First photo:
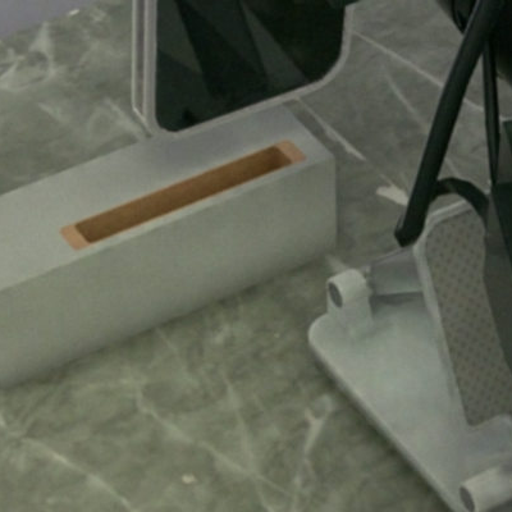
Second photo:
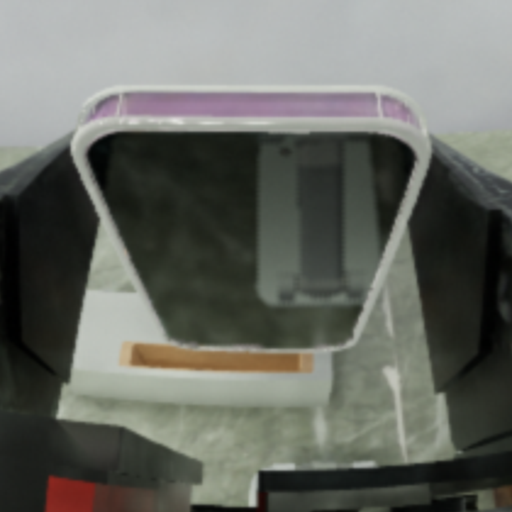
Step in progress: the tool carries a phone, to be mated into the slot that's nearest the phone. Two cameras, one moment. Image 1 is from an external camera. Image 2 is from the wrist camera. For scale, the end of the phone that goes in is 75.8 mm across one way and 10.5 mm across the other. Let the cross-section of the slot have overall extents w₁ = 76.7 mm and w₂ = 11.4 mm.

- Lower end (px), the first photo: (240, 107)
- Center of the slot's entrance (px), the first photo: (184, 193)
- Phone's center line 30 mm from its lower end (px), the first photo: (244, 35)
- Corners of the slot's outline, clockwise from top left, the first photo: (73, 225), (275, 145), (293, 163), (89, 244)
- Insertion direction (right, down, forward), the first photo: [0.04, 0.74, 0.67]
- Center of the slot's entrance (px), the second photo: (214, 358)
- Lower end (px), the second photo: (259, 340)
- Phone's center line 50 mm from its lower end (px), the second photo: (257, 297)
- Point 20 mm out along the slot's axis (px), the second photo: (209, 342)
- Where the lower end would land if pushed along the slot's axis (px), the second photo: (262, 365)
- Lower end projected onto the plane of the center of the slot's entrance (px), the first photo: (244, 175)
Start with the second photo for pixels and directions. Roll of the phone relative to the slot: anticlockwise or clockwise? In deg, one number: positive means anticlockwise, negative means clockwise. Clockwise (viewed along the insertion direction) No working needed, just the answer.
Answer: 0
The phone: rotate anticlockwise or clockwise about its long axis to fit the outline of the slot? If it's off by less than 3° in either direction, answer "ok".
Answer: ok
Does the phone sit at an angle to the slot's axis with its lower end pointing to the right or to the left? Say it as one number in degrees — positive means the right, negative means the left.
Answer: -1
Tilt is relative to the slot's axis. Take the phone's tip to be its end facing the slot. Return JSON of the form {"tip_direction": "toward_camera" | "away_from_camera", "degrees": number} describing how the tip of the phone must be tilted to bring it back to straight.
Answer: {"tip_direction": "toward_camera", "degrees": 6}
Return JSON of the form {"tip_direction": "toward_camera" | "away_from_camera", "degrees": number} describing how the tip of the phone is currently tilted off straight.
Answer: {"tip_direction": "away_from_camera", "degrees": 6}
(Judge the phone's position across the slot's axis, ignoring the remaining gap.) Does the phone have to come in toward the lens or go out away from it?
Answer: out
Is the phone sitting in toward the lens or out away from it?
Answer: in
